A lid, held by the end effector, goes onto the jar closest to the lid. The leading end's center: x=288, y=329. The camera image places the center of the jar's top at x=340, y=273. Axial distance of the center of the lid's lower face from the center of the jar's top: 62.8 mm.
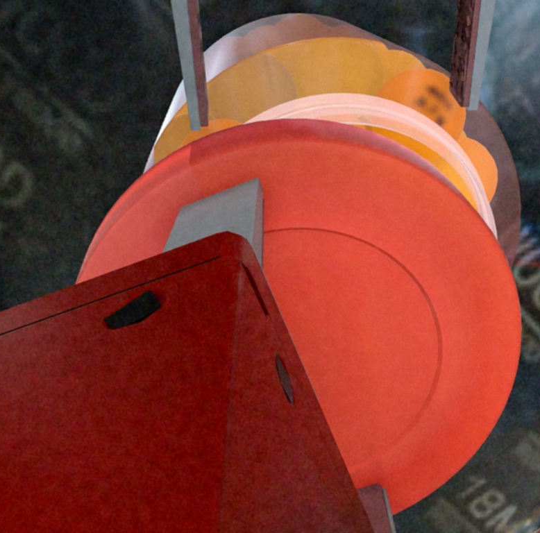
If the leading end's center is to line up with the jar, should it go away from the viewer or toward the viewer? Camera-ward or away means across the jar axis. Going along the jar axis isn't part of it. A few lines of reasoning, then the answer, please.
Leading end at x=288, y=329, jar at x=340, y=273
Gap along the axis ≈ 62.8 mm
Pushed straight on, it lands at x=275, y=252
Its miss has a component of 36.8 px toward the viewer
Scale that way ≈ 2.4 px/mm
Offset = 36.8 / 2.4 = 15.3 mm
=> Away

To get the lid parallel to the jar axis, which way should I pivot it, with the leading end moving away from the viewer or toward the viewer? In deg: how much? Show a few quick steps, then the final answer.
If it were straight, the lid would be seen about 28° from end-on
It's seen about 29° from end-on
Its back end leans 29 - 28 = 1° away from the viewer, so its leading end points toward the viewer
=> 1° away
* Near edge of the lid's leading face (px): x=228, y=127
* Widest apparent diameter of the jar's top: 321 px
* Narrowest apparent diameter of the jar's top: 290 px
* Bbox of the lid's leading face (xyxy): [76, 118, 499, 495]
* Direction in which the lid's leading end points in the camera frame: [-0.03, -0.40, 0.92]
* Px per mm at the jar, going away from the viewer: 2.4
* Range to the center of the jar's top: 27.8 cm
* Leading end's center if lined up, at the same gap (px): x=370, y=354
